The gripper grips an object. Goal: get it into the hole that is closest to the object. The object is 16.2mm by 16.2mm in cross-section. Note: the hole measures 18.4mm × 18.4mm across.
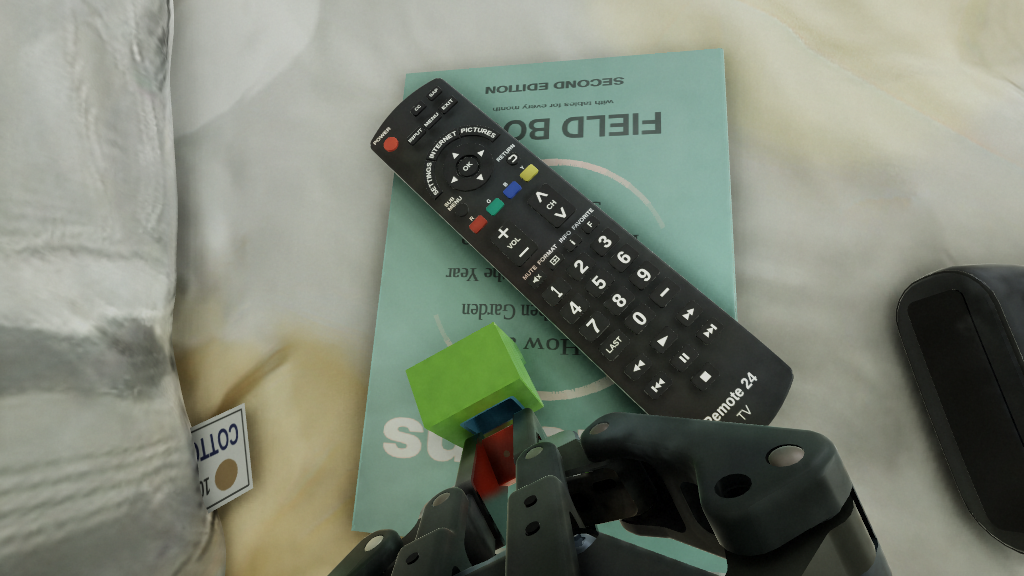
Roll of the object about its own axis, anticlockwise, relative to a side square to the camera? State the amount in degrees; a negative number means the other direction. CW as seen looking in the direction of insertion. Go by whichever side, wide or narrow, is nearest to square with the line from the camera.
10
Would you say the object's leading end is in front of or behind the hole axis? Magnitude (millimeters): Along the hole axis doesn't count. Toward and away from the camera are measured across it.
7.7 mm behind
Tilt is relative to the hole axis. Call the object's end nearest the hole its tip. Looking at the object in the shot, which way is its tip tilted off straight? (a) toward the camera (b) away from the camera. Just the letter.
a
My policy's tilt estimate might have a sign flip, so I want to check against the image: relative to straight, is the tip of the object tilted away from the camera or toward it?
The tip is tilted toward the camera.
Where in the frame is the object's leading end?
(502, 433)
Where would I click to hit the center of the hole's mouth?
(494, 417)
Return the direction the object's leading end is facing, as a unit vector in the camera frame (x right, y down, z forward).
[-0.40, -0.81, 0.43]
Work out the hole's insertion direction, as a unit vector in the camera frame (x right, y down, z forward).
[-0.40, -0.74, 0.54]
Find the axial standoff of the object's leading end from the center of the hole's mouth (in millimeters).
3.8
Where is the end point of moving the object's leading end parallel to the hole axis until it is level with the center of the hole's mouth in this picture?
(498, 424)
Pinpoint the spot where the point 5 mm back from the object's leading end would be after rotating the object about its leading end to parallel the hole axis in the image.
(508, 446)
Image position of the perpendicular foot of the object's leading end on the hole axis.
(499, 427)
